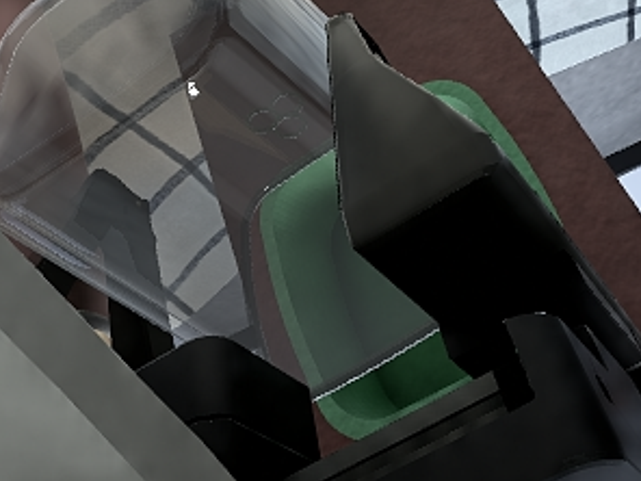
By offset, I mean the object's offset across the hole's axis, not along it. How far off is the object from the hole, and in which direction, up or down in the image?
4.6 mm down

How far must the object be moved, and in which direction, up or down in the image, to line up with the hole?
4.6 mm up

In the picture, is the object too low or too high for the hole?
It's too low in the picture.

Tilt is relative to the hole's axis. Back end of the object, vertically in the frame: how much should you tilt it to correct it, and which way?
8°, down

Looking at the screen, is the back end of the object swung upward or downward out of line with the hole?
upward

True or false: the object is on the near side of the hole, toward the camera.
False

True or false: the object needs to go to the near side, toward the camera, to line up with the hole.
True

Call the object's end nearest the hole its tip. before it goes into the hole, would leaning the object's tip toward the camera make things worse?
yes
